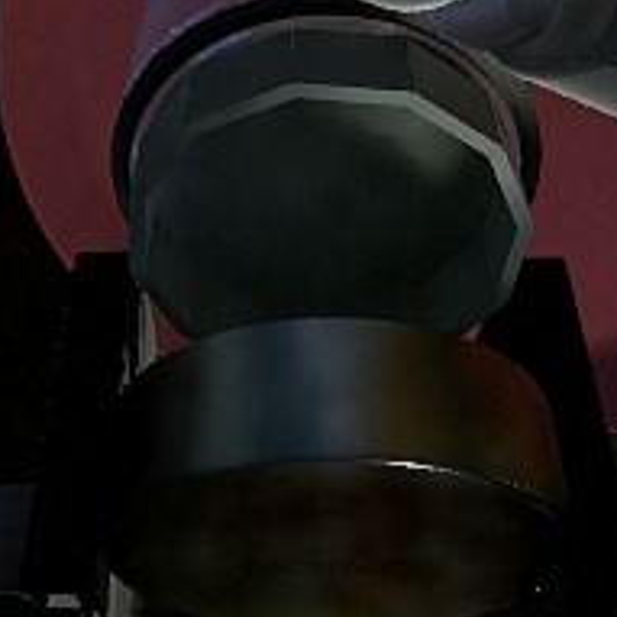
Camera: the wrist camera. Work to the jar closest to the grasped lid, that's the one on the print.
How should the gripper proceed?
Tilt the grasped lid's tail end 8.5° closer to the camera, pivoting on its leading end. Shift the grasped lid 19.4 mm closer to the camera. Then slide it straight on.
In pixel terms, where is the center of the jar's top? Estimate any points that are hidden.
(326, 251)
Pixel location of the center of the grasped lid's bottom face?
(327, 435)
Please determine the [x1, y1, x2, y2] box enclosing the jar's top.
[127, 82, 530, 377]
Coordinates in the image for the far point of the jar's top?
(330, 379)
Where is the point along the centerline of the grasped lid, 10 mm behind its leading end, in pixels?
(331, 535)
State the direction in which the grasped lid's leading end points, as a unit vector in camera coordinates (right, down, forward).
[0.02, -0.74, 0.67]
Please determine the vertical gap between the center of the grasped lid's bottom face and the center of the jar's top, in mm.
6.6
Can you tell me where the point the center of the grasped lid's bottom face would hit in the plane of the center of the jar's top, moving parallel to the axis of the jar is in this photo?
(326, 383)
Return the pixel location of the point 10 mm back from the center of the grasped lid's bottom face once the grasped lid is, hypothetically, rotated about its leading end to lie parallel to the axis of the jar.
(330, 528)
